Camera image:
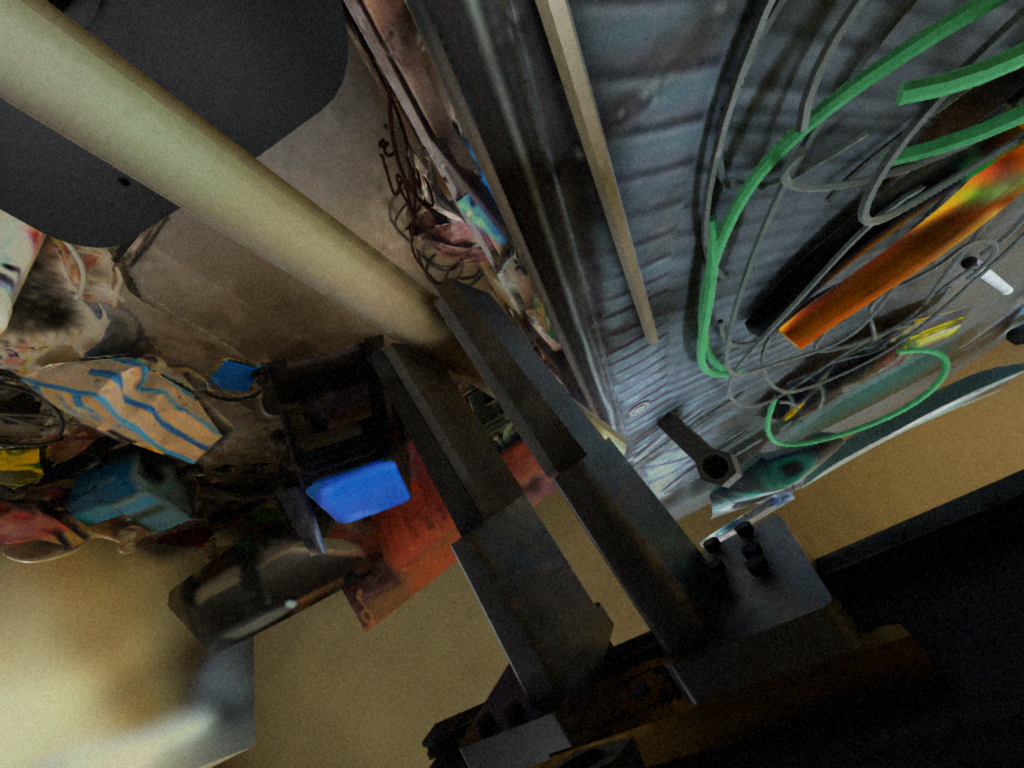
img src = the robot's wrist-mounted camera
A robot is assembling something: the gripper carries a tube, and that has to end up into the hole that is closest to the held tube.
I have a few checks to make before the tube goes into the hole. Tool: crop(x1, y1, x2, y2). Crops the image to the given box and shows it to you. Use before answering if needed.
crop(580, 320, 780, 520)
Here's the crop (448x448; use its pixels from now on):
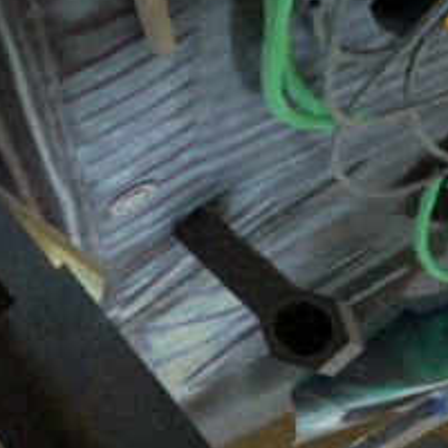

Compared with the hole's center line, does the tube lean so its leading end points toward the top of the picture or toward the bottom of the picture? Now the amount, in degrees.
Unclear from this view: probably between 25° up and 21° down. I'd look again from closer, or from another side.

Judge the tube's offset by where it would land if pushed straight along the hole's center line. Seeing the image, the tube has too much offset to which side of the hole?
The left

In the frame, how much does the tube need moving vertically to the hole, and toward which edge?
3 mm, toward the top edge

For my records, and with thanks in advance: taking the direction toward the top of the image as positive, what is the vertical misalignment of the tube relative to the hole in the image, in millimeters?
-3 mm

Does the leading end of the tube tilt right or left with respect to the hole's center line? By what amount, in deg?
Can't tell exactly from this view: somewhere between 20° left and 25° right. I'd look again from closer, or from another side.
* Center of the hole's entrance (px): (302, 328)
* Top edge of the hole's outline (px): (297, 301)
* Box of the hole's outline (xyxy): [273, 301, 331, 355]
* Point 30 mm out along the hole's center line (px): (277, 318)
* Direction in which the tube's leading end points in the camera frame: [0.63, 0.43, 0.65]

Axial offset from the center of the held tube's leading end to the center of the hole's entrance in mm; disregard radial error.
Can't tell exactly from nearly end-on: probably 111 to 142 mm. A side view would help.
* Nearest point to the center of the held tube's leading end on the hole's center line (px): (139, 265)
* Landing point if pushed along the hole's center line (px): (253, 341)
